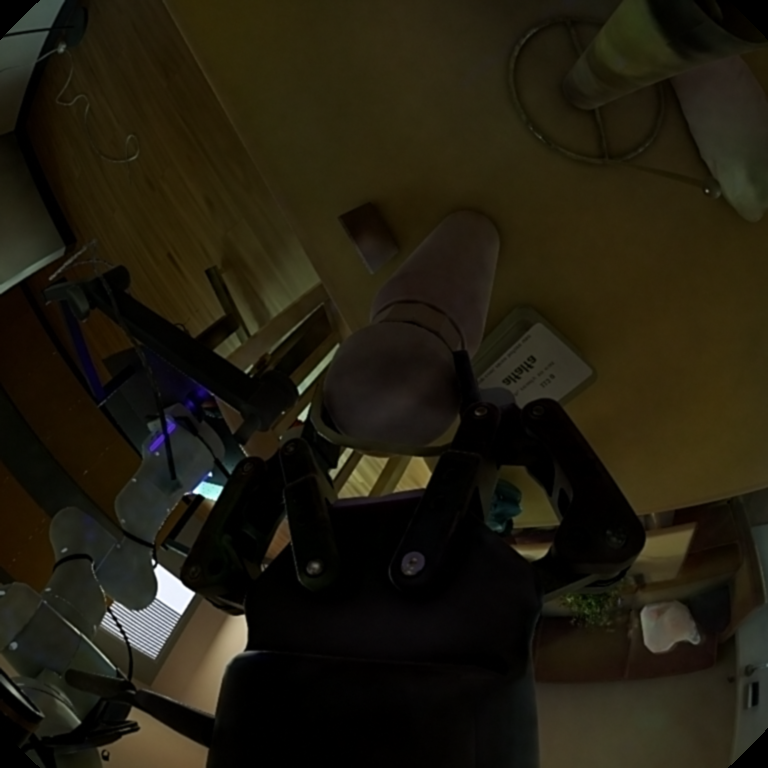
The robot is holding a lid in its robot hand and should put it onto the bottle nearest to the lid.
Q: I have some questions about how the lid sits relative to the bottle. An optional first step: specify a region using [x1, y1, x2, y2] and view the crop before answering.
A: [260, 270, 490, 500]
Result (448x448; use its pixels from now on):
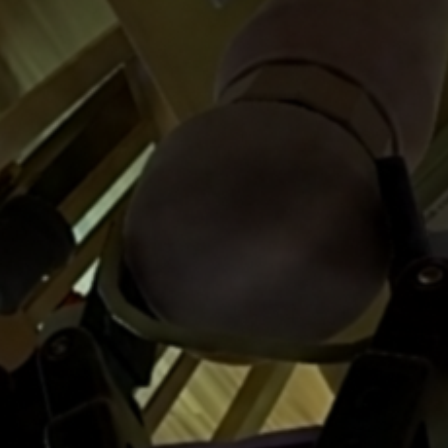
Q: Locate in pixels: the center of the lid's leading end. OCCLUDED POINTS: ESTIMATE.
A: [260, 214]
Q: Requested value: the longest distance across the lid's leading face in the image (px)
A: 250 px
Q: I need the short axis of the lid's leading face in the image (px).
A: 208 px
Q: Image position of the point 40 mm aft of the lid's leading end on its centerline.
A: [251, 333]
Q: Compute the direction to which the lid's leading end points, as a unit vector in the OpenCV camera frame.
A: [0.06, -0.57, 0.82]
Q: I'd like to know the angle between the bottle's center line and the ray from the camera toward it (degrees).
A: 38°
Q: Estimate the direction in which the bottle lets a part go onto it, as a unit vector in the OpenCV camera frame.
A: [0.33, -0.60, 0.73]
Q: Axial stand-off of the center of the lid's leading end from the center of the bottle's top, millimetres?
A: 20.4 mm
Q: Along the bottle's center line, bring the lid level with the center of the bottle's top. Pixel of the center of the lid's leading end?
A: [284, 168]
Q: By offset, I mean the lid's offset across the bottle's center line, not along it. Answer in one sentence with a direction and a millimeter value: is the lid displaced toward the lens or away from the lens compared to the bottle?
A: It is displaced 4.3 mm toward the lens.
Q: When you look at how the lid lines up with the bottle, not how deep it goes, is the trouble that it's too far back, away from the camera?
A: No
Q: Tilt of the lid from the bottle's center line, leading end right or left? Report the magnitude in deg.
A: Left, 13°
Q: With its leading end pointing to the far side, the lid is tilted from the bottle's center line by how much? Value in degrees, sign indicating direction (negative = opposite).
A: 10
